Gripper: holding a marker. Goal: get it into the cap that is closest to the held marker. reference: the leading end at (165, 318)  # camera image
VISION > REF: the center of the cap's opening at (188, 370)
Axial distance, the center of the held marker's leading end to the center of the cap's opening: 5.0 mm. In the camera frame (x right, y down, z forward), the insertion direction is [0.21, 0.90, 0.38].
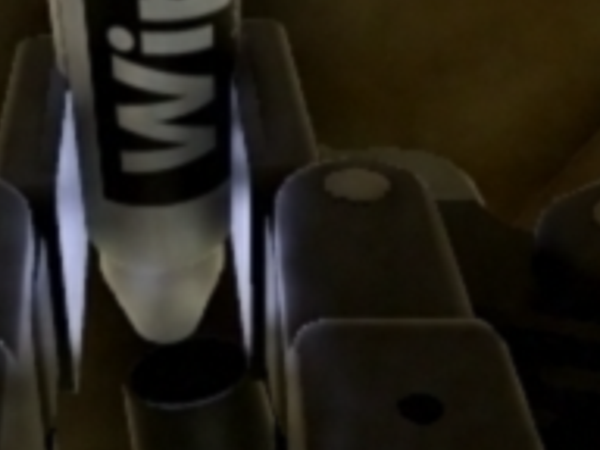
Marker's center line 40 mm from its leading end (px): (148, 46)
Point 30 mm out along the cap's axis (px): (137, 142)
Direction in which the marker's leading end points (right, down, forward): [0.06, 0.75, 0.65]
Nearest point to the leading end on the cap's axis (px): (180, 334)
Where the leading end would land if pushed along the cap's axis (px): (173, 353)
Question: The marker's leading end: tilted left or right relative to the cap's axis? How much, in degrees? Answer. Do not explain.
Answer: Left, 6°
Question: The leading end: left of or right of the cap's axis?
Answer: Left
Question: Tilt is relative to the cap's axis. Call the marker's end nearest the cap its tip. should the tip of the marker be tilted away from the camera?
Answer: no
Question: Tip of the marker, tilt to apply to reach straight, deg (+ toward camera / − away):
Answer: 19°
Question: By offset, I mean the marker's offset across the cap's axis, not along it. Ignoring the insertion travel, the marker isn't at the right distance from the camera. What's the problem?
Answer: It's too far from the camera.
